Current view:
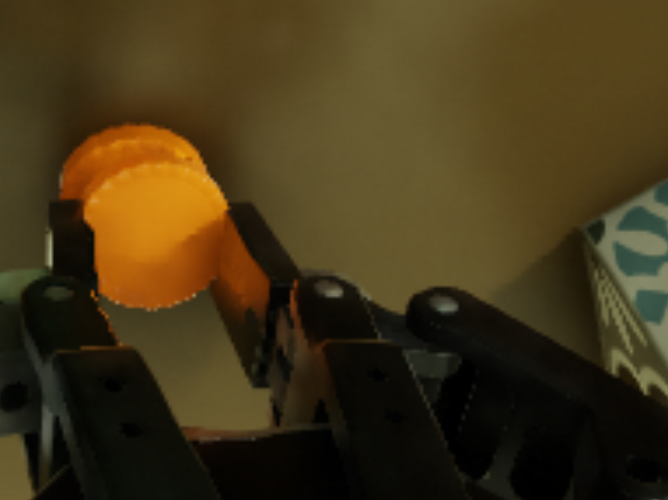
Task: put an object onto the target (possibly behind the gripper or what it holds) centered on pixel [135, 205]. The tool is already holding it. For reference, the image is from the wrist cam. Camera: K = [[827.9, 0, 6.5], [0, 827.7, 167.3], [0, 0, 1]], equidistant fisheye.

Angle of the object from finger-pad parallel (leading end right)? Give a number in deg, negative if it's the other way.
+0.5
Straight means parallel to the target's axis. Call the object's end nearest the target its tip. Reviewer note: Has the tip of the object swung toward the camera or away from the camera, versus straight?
The tip has swung 14.3° away from the camera.
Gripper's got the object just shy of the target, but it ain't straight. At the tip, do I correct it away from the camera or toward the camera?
Toward
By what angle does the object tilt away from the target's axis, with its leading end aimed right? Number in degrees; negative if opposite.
-6.1
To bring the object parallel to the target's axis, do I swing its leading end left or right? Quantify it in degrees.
Right, 6.1 degrees
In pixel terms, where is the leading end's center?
[150, 226]
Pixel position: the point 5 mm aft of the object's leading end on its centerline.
[153, 235]
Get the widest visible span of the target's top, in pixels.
151 px
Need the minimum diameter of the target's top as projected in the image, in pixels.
122 px
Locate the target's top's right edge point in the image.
[211, 199]
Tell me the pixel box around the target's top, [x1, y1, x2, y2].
[60, 140, 211, 263]
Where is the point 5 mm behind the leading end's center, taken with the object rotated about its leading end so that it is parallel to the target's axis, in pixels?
[151, 241]
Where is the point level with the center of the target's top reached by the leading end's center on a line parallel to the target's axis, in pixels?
[148, 210]
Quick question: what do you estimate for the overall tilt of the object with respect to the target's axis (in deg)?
15.5 degrees
